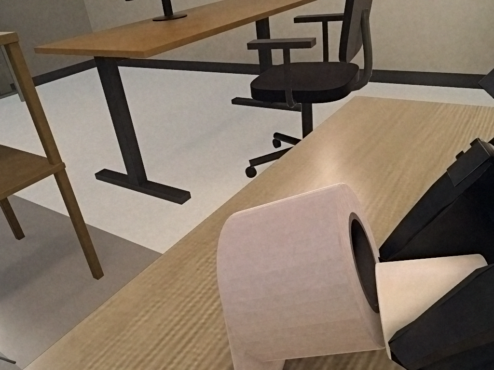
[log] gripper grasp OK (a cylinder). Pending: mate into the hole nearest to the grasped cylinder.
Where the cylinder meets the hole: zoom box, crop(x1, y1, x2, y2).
crop(214, 90, 494, 370)
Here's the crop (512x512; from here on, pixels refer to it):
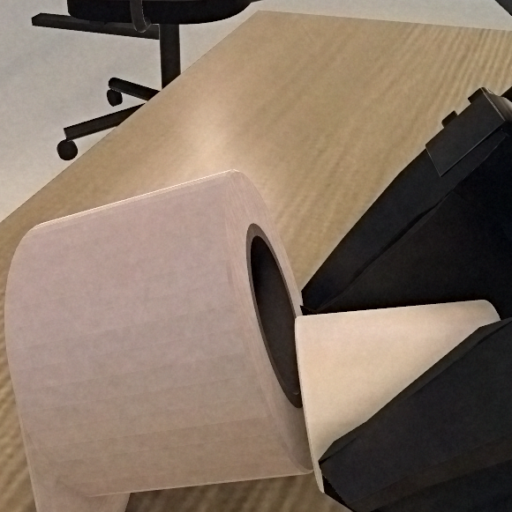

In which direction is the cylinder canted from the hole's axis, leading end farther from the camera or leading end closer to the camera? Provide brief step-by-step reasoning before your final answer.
Leading end at x=307, y=401
10 mm back along its center line: x=369, y=398
If it were straight, that would be at x=368, y=393
The difference has a component of 1.1 px farther from the camera
At about 0.83 px/mm, that's 1.1 / 0.83 = 1.3 mm
Its tail end leans asin(1.3 / 10) = 7° that way, so its leading end points closer to the camera
Answer: closer

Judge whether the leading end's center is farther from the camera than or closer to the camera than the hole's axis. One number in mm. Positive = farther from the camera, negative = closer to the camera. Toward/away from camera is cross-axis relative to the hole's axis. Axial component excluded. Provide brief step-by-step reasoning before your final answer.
Leading end at x=307, y=401, hole at x=277, y=312
Gap along the axis ≈ 3.2 mm
Pushed straight in, it lands at x=288, y=404
Its miss has a component of 10.4 px closer to the camera
Scale that way ≈ 1.18 px/mm
Offset = 10.4 / 1.18 = 8.8 mm
Answer: -8.8

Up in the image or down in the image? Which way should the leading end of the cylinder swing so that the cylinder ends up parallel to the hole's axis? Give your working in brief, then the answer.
Leading end at x=307, y=401
10 mm back along its center line: x=369, y=398
If it were straight, that would be at x=368, y=393
The difference has a component of 6.2 px down in the image
At about 6.38 px/mm, that's 6.2 / 6.38 = 1.0 mm
Its tail end leans asin(1.0 / 10) = 6° that way, so its leading end points up in the image
Answer: down
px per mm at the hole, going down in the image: 5.4
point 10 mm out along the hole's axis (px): x=331, y=302
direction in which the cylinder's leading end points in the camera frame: [-0.93, 0.15, 0.32]
